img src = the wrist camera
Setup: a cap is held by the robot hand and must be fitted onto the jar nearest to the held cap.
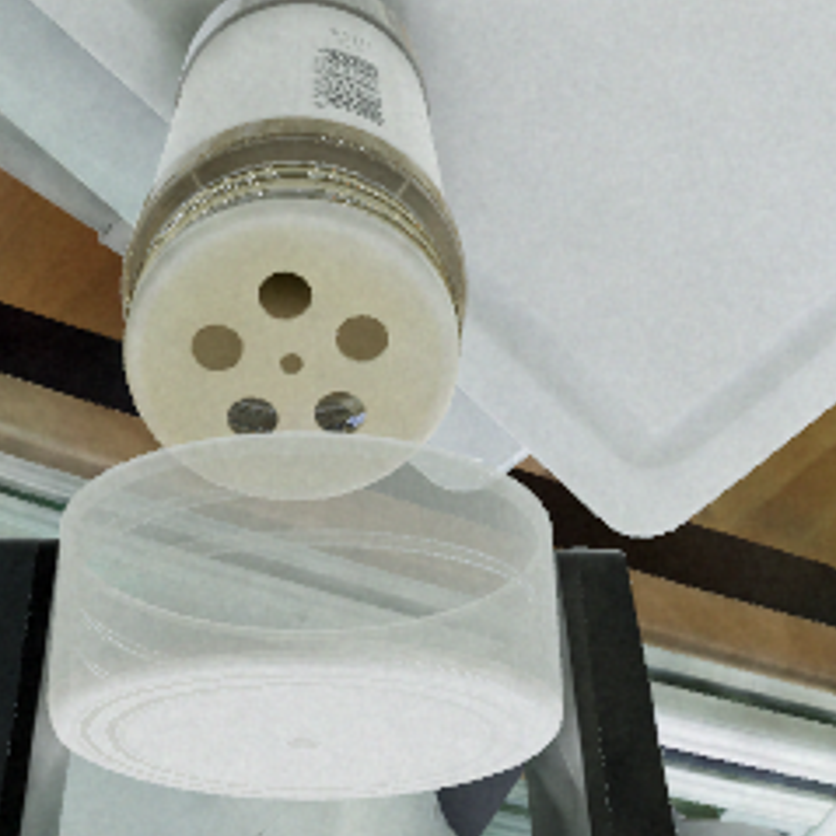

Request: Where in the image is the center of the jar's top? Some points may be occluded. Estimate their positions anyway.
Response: (291, 365)
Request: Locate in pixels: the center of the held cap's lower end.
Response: (305, 547)
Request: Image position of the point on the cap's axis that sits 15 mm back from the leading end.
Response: (303, 707)
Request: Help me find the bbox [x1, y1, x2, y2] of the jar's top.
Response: [123, 208, 457, 502]
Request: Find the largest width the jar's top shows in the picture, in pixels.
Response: 338 px
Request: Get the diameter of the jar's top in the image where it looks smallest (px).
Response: 292 px
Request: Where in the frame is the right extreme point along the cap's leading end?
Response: (548, 547)
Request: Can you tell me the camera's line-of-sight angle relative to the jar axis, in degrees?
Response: 29°
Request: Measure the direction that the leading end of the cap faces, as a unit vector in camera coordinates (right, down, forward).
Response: [0.03, -0.84, 0.55]
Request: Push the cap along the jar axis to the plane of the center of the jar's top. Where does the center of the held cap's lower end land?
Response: (307, 330)
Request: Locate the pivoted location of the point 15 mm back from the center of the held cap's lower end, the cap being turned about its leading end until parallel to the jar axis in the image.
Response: (304, 658)
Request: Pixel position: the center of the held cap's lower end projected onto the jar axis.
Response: (285, 587)
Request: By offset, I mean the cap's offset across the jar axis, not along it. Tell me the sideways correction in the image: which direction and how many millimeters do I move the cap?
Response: Left, 1.7 mm
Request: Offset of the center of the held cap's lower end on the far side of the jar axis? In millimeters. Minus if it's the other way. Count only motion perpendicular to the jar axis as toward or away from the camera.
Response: -4.7
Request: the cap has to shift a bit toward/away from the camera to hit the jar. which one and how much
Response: away, 4.7 mm
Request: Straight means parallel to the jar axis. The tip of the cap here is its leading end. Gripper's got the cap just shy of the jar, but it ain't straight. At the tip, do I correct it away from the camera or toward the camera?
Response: Away
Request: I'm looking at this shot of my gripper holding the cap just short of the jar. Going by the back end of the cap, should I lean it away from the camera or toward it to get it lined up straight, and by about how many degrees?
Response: Toward the camera, 29°
